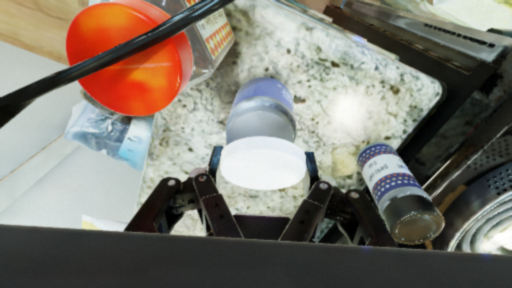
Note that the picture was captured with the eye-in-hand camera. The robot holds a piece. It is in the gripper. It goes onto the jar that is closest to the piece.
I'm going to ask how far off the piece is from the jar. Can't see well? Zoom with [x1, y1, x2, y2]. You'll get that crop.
[170, 90, 320, 240]
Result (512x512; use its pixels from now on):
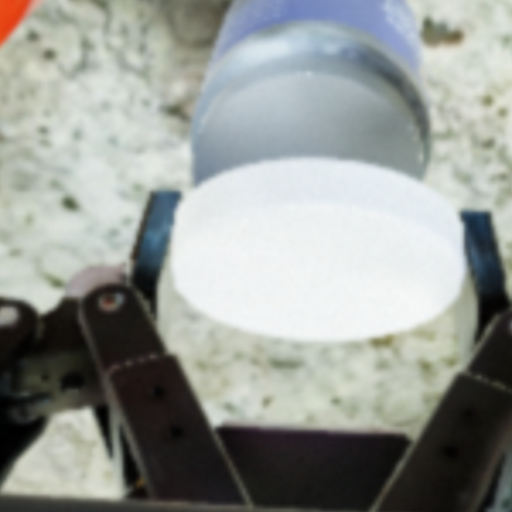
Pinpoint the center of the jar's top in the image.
(306, 178)
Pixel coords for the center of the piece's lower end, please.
(317, 238)
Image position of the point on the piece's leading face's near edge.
(324, 155)
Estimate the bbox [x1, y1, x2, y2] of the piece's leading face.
[174, 156, 463, 301]
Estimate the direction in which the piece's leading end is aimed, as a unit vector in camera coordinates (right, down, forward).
[0.06, -0.84, 0.54]
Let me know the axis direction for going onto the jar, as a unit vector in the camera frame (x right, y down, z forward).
[0.05, -0.53, 0.84]
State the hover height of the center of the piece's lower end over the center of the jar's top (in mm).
25.1
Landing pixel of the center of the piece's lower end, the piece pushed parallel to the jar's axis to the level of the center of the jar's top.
(320, 180)
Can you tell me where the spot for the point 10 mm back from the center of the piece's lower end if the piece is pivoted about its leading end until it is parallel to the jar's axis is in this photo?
(315, 265)
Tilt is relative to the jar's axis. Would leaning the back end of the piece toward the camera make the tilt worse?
No
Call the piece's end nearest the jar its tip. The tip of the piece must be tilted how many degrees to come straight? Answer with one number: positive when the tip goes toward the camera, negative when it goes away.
-25°
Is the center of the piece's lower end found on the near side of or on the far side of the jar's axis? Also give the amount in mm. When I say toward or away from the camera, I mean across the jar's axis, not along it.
0.3 mm to the far side
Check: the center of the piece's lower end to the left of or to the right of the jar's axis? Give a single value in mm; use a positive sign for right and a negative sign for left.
+3.5
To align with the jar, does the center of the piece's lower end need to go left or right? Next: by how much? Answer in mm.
3.5 mm left
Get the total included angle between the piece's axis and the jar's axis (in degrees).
25
